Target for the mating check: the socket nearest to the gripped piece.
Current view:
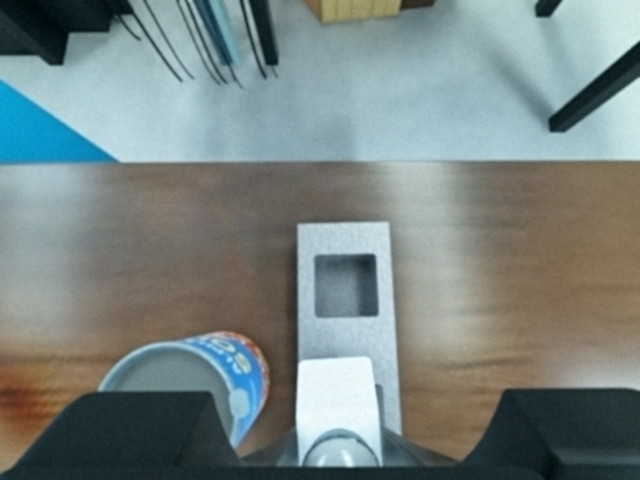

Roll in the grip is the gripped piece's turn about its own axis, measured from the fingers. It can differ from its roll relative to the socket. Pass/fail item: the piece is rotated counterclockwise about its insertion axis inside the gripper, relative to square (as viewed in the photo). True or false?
True
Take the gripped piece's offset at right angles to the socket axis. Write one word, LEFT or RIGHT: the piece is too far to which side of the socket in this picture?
LEFT
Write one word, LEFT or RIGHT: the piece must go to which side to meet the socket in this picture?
RIGHT
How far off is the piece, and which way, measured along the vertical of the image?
18.0 mm toward the top
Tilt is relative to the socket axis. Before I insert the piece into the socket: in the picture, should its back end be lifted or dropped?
Lifted
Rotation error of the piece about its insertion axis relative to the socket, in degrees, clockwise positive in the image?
-3
